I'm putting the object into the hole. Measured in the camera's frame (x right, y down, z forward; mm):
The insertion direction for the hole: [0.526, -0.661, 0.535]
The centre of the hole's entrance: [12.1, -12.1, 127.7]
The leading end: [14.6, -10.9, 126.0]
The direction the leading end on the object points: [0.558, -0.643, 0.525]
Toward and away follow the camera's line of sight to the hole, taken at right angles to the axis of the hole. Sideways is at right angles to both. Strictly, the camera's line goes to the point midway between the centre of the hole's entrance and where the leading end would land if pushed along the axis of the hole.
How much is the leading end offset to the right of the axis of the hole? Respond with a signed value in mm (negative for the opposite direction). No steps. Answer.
2.8
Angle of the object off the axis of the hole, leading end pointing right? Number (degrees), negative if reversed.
2
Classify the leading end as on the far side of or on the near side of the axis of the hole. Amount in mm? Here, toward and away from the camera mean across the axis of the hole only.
Near side, 1.8 mm
